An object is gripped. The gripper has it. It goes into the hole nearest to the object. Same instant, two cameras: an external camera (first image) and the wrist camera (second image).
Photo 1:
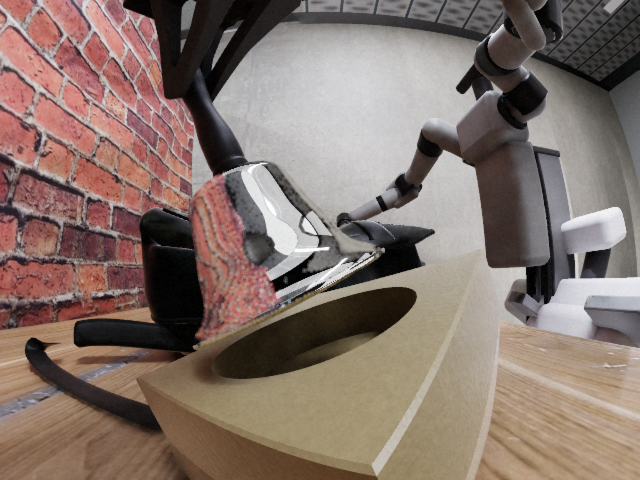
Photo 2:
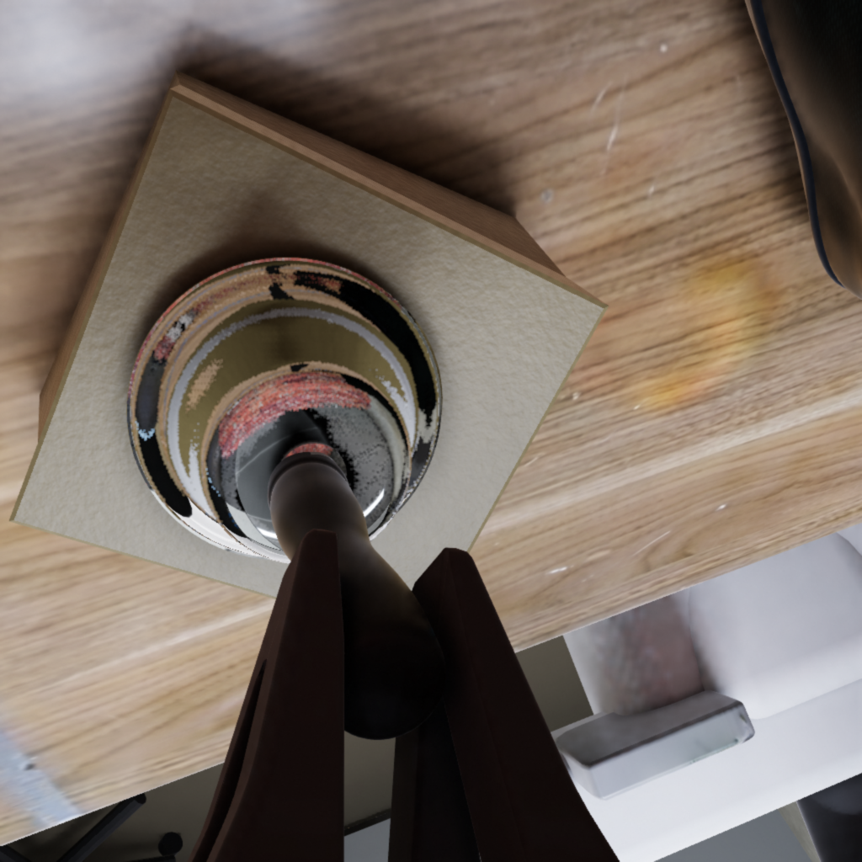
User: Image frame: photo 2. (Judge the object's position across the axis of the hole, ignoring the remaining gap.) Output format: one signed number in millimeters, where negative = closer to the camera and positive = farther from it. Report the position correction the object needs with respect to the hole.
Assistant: 3.9
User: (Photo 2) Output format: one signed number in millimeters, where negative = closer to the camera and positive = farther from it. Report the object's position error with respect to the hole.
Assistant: -3.9
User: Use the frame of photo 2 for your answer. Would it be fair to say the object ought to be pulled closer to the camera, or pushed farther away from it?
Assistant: pushed
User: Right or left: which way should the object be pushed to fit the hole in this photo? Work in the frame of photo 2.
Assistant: It should be pushed to the right.
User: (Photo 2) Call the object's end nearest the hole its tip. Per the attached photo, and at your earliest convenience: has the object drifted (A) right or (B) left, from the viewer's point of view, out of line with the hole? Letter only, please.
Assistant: B
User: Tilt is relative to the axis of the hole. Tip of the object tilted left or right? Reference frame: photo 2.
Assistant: Left
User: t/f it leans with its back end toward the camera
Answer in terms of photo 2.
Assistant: true
